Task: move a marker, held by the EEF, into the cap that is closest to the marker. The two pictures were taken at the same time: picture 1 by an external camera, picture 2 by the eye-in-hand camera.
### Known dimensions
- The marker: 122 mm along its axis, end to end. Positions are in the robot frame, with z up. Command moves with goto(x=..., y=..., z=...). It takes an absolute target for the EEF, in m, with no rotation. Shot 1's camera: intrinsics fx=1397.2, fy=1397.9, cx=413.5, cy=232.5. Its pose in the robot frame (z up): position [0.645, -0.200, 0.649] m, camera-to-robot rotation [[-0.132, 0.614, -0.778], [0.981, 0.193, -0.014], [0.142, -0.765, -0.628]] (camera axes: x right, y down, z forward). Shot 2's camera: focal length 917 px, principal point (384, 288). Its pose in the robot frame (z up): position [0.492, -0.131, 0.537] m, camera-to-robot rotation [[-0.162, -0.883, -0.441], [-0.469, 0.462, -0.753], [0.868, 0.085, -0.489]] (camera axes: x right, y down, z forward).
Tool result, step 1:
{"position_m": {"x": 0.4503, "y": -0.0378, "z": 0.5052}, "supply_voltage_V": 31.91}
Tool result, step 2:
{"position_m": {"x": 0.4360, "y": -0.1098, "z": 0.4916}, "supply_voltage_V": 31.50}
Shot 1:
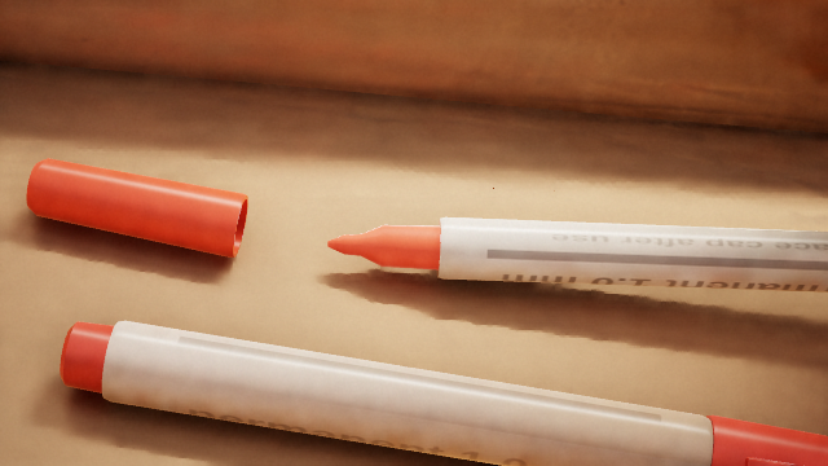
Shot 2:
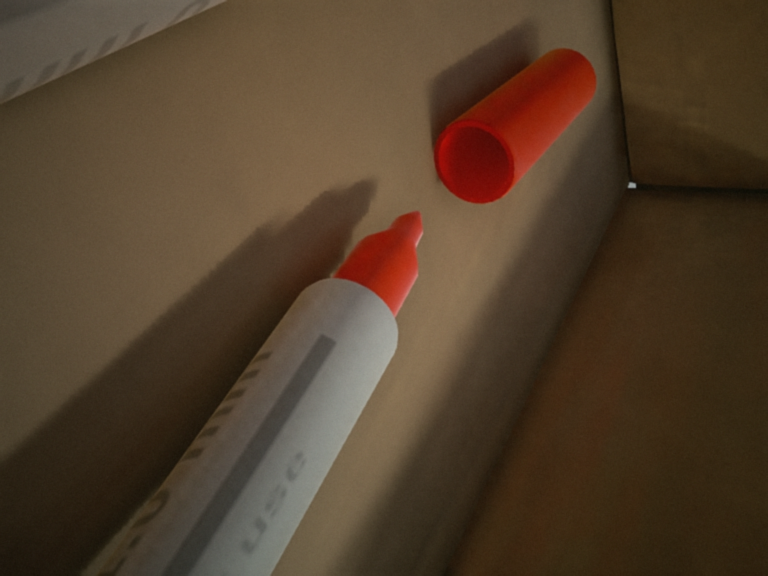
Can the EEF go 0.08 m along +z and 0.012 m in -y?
goto(x=0.4360, y=-0.1218, z=0.5716)
